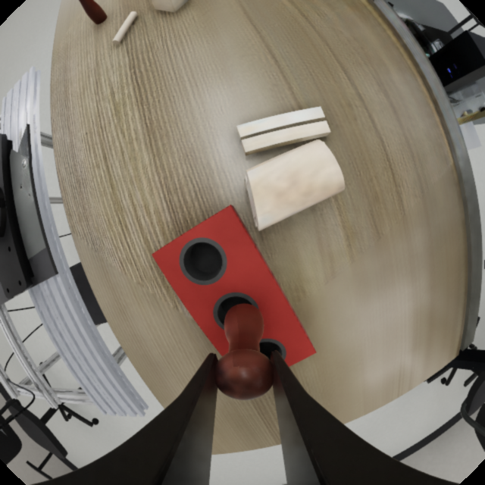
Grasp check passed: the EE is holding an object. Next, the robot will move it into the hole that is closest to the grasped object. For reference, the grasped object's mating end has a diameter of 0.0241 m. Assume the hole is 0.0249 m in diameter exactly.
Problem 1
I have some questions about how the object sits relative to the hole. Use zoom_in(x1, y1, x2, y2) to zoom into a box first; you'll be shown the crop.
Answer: zoom_in(150, 250, 310, 410)
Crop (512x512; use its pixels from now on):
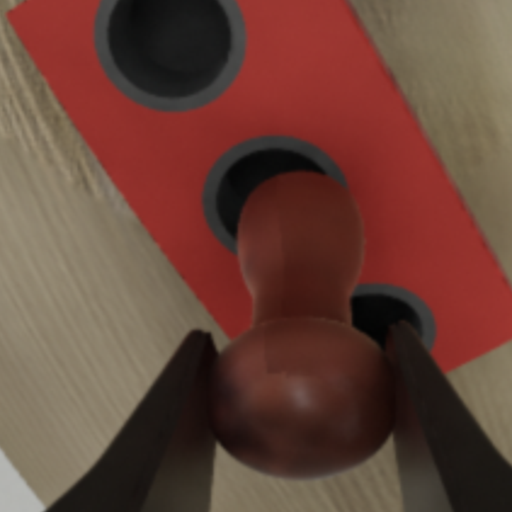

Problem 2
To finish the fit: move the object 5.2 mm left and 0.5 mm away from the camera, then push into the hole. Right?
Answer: No. Tilt the object's rear end 6 degrees toward the camera, pivoting on its leading end. Then make that move, and guide it straight in.

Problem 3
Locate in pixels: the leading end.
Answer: [300, 220]

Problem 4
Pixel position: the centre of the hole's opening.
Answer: [275, 203]

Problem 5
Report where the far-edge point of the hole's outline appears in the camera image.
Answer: [274, 254]

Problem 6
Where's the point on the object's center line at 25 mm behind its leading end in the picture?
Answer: [301, 300]

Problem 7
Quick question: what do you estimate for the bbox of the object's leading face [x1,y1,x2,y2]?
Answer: [241, 169, 360, 267]

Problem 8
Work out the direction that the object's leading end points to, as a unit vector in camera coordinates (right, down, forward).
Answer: [0.01, -0.24, 0.97]

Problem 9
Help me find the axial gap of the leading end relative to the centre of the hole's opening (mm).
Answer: 8.2 mm

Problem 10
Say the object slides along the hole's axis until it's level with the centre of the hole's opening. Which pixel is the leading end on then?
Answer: [301, 202]

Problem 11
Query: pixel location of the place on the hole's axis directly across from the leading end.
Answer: [274, 221]
